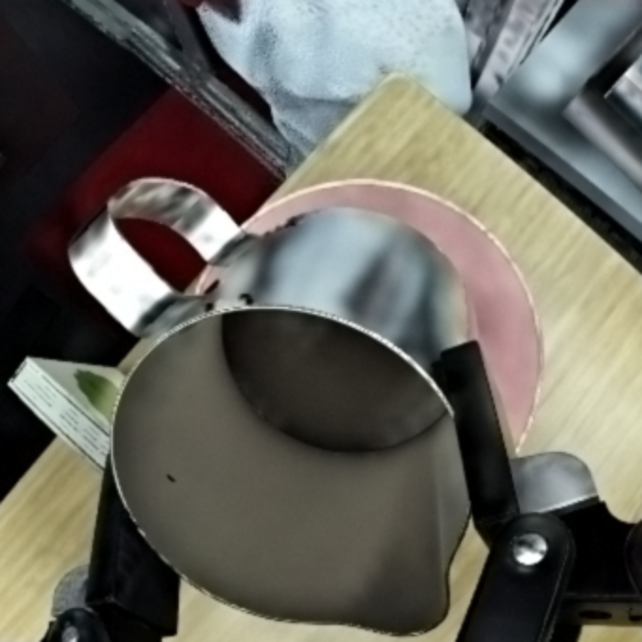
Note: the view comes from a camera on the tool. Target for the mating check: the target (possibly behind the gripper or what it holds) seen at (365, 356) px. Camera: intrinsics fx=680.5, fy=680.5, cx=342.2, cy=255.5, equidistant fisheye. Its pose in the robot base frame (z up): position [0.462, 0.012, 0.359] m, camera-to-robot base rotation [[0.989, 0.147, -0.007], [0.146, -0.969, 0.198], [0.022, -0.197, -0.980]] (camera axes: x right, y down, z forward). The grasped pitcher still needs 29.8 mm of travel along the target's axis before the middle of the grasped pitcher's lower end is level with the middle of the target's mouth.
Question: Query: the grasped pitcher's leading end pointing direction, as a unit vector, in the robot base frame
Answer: [0.10, 0.42, -0.90]

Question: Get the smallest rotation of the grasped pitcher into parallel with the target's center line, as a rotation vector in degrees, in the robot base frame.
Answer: [-25, 6, 0]

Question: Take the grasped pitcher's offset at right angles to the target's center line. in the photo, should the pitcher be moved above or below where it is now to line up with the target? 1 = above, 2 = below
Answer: 2

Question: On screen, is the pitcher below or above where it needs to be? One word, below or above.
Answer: above

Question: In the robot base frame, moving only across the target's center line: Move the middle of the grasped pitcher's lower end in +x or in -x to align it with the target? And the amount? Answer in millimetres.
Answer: +x, 8.0 mm

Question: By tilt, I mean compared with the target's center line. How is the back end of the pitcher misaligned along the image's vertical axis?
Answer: Tilted down

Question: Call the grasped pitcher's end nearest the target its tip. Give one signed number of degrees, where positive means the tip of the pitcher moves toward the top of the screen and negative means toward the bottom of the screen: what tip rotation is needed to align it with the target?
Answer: -23

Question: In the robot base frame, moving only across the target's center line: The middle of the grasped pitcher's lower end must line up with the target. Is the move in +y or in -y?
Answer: -y

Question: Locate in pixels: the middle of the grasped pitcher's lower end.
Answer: [345, 338]

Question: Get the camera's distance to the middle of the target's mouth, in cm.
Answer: 23.0 cm

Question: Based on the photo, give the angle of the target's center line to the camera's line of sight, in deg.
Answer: 4°

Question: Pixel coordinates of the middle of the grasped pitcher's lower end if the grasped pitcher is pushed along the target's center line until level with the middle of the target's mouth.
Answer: [342, 344]

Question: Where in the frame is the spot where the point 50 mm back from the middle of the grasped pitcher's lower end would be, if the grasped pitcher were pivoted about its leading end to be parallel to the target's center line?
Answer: [351, 320]

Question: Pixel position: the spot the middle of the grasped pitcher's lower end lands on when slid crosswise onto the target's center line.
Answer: [370, 351]
